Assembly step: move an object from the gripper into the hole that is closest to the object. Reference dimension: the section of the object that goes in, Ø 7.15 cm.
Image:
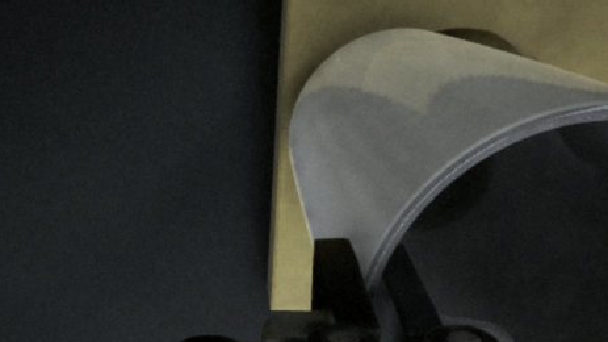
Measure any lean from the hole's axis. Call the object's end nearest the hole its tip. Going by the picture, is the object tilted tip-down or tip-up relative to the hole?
tip-up

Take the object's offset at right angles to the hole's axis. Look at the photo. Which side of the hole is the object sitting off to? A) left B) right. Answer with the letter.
A

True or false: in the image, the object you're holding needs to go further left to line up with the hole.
False

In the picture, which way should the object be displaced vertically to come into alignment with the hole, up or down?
Down

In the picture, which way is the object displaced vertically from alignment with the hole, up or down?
Up

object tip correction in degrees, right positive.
4

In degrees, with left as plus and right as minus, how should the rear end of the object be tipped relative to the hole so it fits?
+4°
